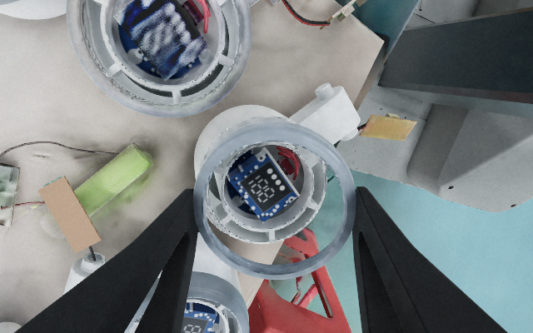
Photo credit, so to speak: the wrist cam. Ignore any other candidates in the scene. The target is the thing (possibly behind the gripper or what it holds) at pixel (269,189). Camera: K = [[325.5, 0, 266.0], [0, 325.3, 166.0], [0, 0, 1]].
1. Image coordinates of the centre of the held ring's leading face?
[274, 199]
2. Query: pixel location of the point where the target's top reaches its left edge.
[205, 194]
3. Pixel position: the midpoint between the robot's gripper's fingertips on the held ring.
[274, 197]
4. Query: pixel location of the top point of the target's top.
[269, 126]
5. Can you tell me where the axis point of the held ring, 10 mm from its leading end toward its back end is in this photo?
[273, 209]
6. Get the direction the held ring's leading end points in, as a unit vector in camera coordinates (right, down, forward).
[0.06, -0.28, 0.96]
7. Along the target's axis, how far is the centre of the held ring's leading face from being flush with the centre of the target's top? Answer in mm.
11 mm
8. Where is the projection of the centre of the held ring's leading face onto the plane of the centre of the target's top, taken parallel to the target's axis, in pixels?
[268, 189]
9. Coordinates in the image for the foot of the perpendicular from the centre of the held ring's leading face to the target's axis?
[275, 199]
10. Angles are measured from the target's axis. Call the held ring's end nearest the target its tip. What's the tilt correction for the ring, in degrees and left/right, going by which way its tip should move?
16° left
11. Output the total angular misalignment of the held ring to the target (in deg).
16°
